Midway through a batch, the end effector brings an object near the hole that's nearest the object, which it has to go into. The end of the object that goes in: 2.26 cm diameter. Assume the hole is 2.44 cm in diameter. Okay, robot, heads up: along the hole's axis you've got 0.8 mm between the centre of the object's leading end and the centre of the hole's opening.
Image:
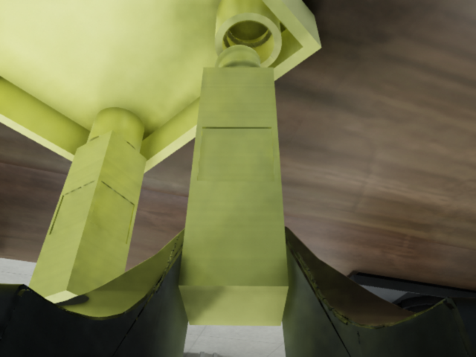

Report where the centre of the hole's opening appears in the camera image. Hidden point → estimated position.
(248, 44)

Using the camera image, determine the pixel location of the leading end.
(239, 62)

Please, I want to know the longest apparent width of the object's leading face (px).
42 px

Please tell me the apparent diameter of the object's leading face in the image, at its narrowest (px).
36 px

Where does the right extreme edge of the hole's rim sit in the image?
(274, 44)

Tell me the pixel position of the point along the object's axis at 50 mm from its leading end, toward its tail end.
(238, 133)

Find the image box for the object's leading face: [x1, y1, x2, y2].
[218, 43, 260, 79]

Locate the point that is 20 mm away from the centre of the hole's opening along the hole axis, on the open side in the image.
(248, 69)

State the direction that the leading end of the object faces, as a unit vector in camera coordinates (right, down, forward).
[0.01, -0.77, 0.64]

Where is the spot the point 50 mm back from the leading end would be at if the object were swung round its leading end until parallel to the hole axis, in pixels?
(239, 132)

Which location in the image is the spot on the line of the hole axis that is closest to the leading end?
(248, 45)

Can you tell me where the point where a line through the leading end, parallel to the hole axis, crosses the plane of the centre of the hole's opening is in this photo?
(239, 61)

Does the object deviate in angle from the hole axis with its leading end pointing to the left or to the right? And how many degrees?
right, 0.6°

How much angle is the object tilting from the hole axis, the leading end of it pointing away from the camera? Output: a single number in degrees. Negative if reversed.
-0.2

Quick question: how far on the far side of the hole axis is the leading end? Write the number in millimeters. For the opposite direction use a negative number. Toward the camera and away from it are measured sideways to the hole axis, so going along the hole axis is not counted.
9.1

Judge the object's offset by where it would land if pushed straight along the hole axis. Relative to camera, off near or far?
Far
